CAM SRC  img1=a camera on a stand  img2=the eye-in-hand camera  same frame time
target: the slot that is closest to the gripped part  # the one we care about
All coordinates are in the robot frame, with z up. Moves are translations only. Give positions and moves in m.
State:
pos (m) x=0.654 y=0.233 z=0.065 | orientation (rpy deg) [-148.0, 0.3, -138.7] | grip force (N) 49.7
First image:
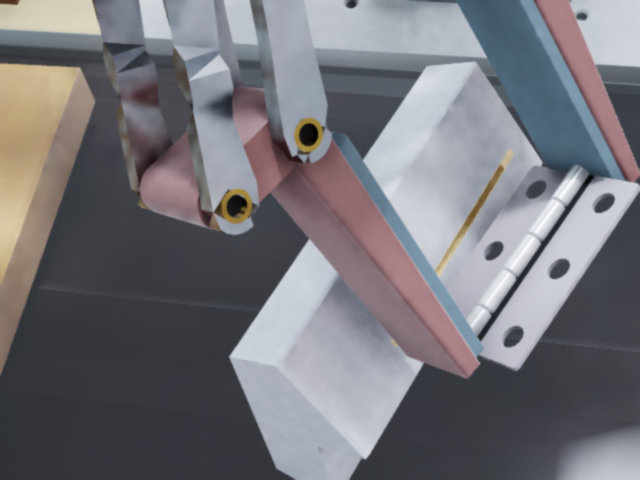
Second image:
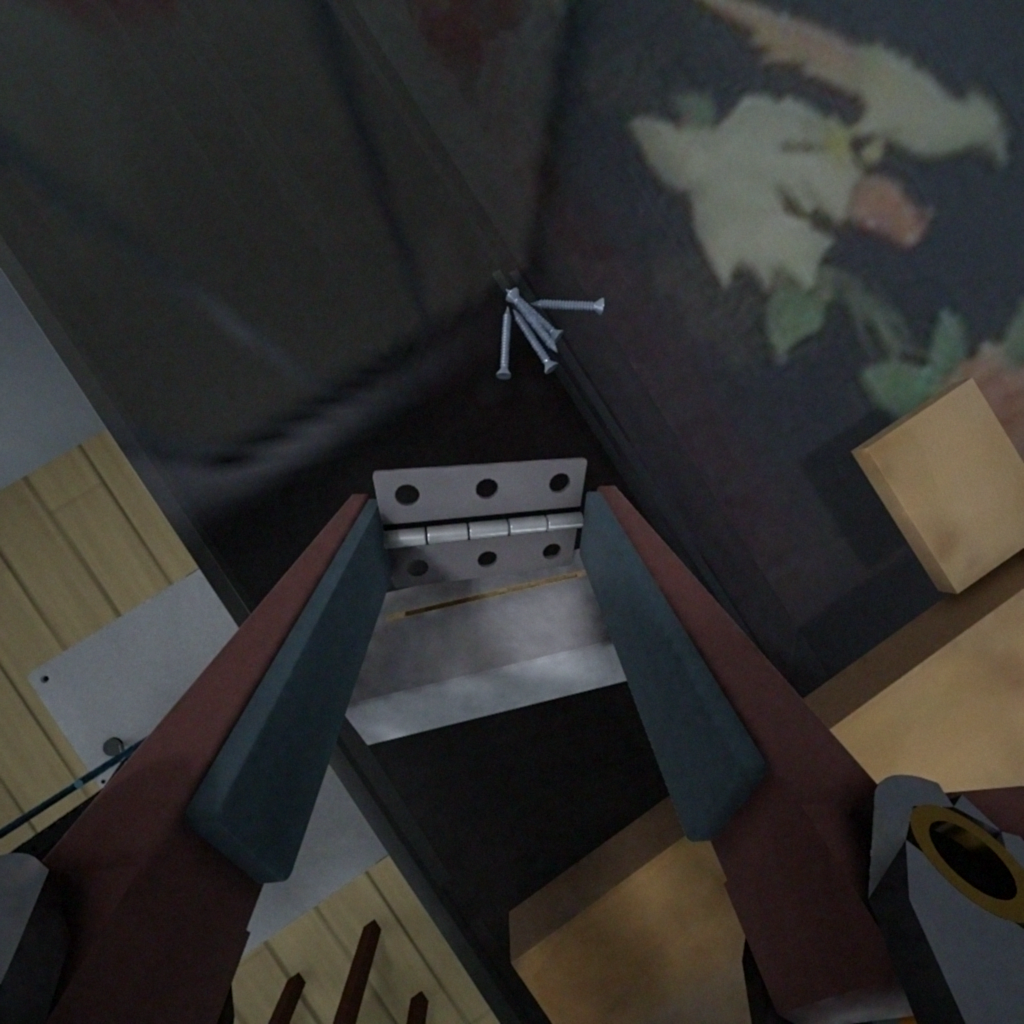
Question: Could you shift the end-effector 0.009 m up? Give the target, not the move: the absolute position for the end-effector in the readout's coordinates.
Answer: x=0.654 y=0.233 z=0.074
